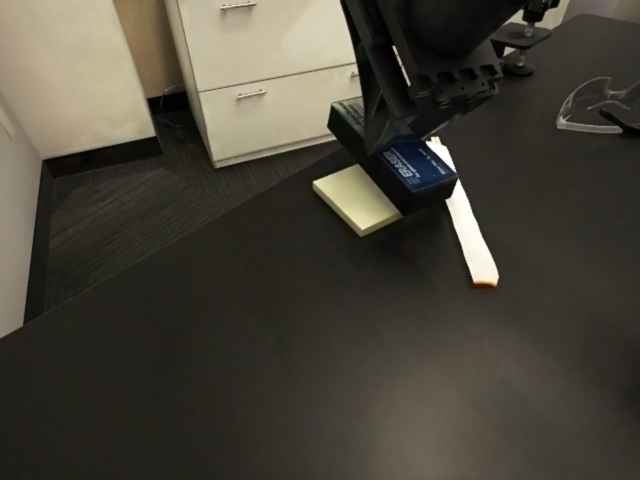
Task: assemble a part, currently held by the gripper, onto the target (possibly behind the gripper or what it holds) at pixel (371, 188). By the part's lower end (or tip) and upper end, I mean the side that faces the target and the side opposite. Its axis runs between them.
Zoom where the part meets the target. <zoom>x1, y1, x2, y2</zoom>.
<zoom>210, 30, 460, 280</zoom>
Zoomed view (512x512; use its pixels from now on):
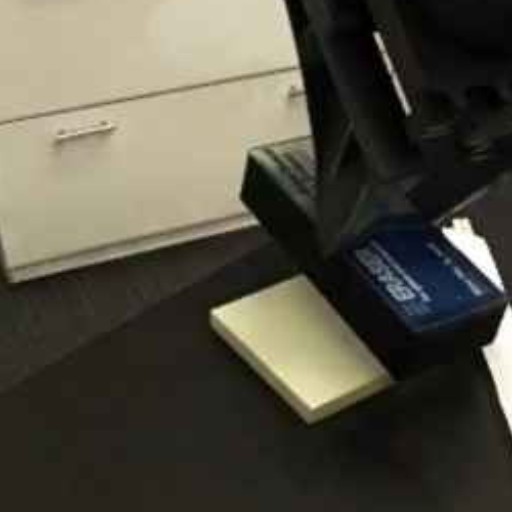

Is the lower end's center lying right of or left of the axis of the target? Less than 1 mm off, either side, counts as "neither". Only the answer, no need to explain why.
right

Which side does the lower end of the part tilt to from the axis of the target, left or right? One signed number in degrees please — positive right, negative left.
-10

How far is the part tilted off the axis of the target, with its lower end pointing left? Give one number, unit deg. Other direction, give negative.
10

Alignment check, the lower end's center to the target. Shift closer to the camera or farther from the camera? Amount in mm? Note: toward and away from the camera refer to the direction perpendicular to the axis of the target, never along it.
closer, 25.1 mm

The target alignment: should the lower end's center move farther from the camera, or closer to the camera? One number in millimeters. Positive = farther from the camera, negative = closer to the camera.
-25.1

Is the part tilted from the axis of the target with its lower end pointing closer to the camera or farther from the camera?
farther

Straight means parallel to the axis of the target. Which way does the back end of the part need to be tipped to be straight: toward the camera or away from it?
The back end needs to be tipped away from the camera.

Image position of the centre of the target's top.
(330, 324)

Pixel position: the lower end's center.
(359, 268)

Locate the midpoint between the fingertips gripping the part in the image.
(363, 235)

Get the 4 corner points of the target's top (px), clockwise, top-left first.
(209, 310), (345, 255), (458, 340), (311, 410)

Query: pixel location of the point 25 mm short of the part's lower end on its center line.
(373, 223)

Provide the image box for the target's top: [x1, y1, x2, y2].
[209, 255, 458, 410]

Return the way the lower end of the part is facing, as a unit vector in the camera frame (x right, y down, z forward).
[-0.11, 0.61, 0.78]

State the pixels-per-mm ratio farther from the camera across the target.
1.4

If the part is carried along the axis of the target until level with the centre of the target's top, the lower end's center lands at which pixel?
(357, 293)
